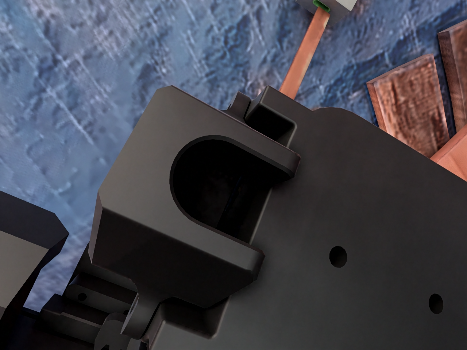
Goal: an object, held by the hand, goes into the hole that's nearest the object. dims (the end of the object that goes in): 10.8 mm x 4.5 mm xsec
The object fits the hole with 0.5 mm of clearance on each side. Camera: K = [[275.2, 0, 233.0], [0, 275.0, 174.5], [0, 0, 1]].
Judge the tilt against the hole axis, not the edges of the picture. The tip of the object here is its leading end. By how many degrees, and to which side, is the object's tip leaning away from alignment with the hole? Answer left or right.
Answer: 2 degrees, left

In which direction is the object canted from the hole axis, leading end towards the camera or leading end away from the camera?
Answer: away

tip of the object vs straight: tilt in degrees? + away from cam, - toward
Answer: +14°

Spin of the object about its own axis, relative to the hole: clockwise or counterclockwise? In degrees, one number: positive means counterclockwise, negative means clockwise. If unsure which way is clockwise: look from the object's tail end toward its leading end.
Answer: -2

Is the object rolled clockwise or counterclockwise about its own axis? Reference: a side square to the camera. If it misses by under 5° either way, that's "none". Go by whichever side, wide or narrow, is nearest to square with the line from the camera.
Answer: clockwise
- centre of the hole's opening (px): [321, 6]
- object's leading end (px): [324, 10]
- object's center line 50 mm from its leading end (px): [297, 68]
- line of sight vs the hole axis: 57°
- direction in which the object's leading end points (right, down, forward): [0.42, -0.88, 0.22]
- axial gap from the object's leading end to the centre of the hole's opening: 2 mm
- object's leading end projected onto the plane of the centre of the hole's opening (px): [326, 7]
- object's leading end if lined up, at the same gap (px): [319, 9]
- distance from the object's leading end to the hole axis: 4 mm
